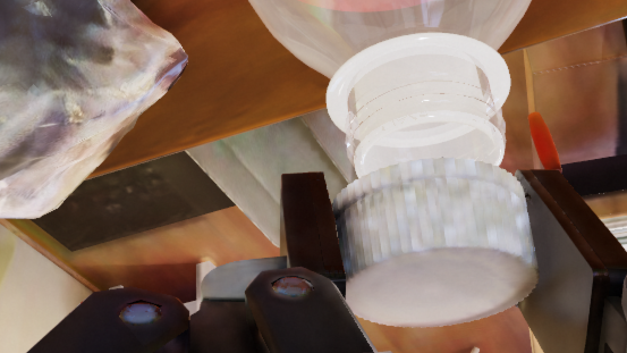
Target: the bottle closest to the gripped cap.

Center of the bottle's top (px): (429, 161)
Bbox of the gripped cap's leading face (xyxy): [329, 155, 523, 249]
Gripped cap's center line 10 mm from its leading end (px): (434, 263)
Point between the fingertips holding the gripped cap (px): (415, 225)
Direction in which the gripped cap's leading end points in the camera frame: [-0.03, -0.82, 0.57]
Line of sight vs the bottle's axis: 58°
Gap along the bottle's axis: 11.4 mm
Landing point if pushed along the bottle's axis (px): (415, 145)
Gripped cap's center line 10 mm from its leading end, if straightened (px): (434, 262)
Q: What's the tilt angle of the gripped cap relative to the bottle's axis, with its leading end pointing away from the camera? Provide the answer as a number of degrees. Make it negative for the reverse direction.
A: -2
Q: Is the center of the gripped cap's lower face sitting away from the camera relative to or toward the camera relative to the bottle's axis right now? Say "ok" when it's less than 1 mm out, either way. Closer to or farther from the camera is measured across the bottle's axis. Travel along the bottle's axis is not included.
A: Toward
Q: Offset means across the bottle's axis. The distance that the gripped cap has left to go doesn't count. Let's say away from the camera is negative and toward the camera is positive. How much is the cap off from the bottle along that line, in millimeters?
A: +5.2 mm
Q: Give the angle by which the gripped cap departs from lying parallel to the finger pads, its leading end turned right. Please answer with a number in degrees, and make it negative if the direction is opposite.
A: -1
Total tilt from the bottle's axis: 2°
